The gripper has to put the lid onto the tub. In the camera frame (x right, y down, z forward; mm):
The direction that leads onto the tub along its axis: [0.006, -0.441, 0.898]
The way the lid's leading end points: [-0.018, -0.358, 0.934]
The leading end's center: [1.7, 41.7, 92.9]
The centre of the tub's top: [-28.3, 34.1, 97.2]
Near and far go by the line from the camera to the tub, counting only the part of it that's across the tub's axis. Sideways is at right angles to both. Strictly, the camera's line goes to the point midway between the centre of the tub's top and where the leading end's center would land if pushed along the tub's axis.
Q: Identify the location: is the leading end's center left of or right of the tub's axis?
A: right
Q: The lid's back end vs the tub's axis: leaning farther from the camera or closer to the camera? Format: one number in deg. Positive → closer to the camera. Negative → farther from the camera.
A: 5
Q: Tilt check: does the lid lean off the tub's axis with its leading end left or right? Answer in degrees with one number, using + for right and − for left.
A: 0
